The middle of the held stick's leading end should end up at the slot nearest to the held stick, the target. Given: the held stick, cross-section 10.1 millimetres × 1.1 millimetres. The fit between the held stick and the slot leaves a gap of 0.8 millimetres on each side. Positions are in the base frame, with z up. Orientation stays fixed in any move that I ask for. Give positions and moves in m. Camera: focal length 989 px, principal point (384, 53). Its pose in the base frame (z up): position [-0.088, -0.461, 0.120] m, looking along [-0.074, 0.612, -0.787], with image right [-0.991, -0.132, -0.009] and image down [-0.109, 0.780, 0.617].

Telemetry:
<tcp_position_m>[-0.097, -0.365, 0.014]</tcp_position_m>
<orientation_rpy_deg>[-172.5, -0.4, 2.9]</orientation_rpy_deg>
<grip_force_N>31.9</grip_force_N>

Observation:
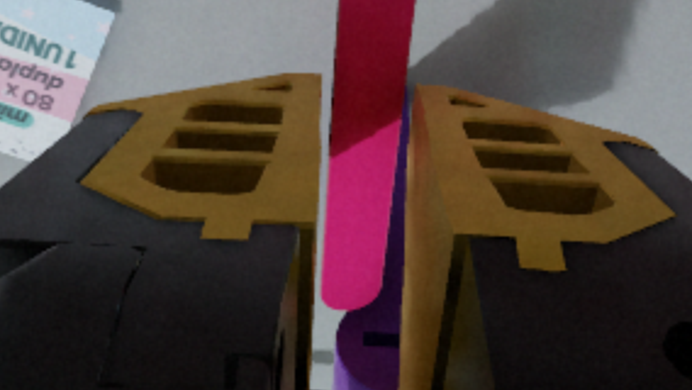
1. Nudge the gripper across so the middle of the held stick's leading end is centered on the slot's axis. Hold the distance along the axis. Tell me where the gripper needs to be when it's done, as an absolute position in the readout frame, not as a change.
[-0.106, -0.366, 0.018]

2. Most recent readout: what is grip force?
31.9 N
